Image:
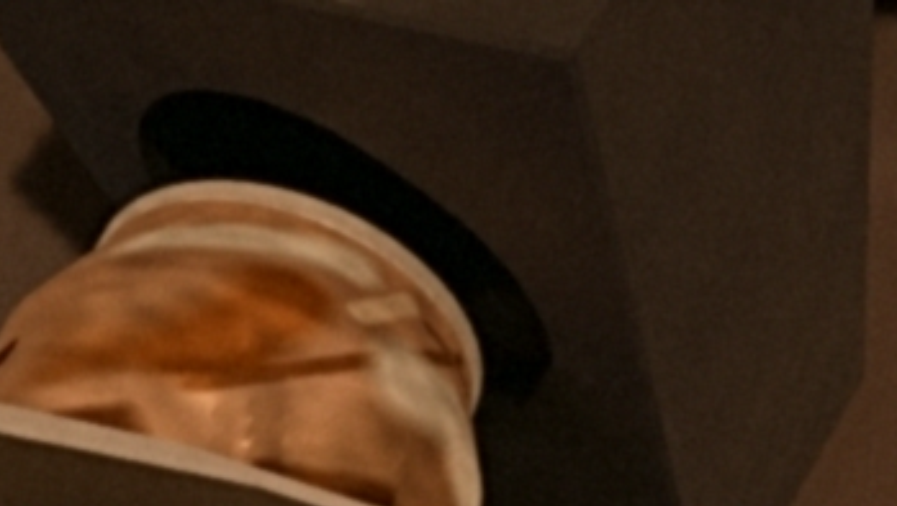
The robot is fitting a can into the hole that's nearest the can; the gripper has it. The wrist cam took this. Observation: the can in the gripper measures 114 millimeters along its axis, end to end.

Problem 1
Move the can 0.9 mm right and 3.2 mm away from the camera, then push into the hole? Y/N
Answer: No. Tilt the can's back end 8.1 degrees left and 18.9 degrees away from the camera, pivoting on its leading end. Then make that move, and guide it straight in.
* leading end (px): x=284, y=335
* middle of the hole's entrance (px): x=338, y=265
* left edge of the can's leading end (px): x=101, y=239
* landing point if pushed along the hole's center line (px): x=338, y=254
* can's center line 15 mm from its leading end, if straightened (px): x=223, y=425
